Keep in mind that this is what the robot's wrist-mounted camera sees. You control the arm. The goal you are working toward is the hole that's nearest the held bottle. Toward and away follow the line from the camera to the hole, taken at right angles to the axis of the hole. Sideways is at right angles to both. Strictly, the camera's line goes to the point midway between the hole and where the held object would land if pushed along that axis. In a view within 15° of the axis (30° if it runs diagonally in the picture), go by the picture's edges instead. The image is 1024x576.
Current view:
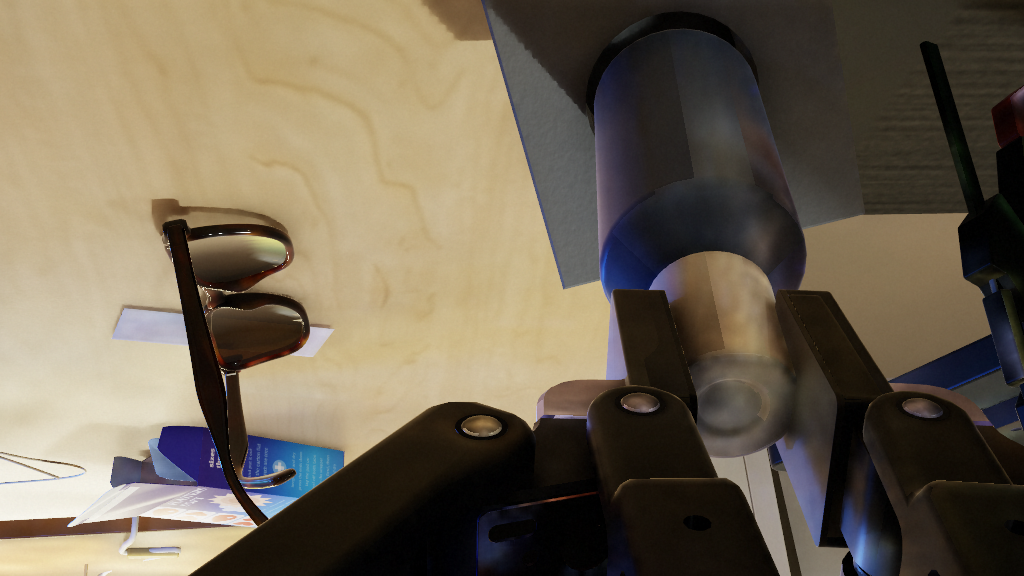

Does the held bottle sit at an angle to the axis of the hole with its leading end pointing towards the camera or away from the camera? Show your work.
Leading end at [674, 100]
50 mm back along its center line: [698, 214]
If it were straight, that would be at [710, 169]
The difference has a component of 36.6 px away from the camera
At about 5.09 px/mm, that's 36.6 / 5.09 = 7.2 mm
Its back end leans asin(7.2 / 50) = 8° that way, so its leading end points towards the camera
Final answer: towards
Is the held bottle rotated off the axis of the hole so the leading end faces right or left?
right
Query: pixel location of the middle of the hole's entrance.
[672, 97]
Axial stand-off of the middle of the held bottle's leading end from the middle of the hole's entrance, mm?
3.8 mm
